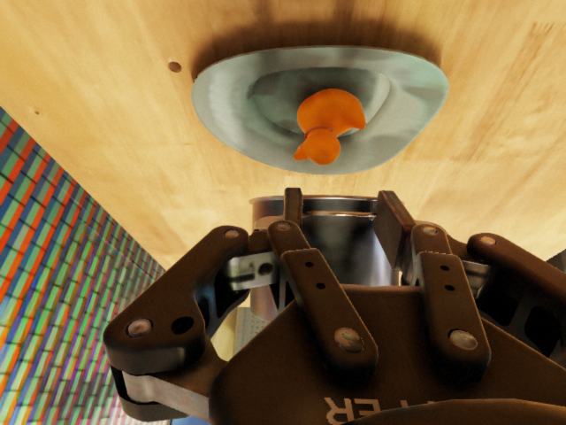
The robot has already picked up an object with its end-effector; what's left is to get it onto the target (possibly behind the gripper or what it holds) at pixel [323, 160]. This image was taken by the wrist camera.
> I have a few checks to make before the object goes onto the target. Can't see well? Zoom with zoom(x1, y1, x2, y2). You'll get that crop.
zoom(230, 100, 450, 320)
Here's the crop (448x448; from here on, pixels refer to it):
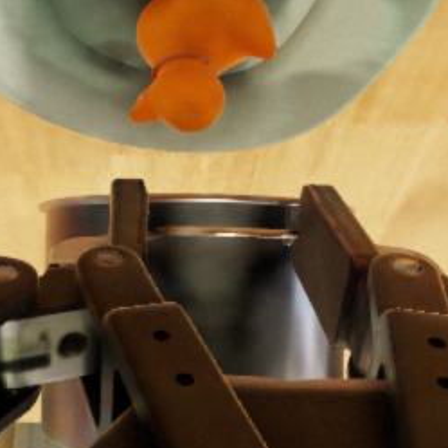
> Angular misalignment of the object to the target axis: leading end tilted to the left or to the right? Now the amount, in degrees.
Right, 2.1°
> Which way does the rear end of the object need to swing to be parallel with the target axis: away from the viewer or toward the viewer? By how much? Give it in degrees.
Toward, 25.8°
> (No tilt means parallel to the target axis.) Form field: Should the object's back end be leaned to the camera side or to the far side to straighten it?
The back end should be leaned 25.8° to the camera side.
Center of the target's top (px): x=190, y=123
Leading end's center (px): x=192, y=208
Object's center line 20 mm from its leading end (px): x=191, y=272
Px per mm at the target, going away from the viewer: 1.8
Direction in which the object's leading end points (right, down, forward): [0.02, -1.00, 0.05]
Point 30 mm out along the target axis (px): x=191, y=200
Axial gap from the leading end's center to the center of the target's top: 33 mm
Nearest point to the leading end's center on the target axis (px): x=192, y=207
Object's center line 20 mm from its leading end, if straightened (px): x=193, y=266
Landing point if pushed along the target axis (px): x=190, y=123
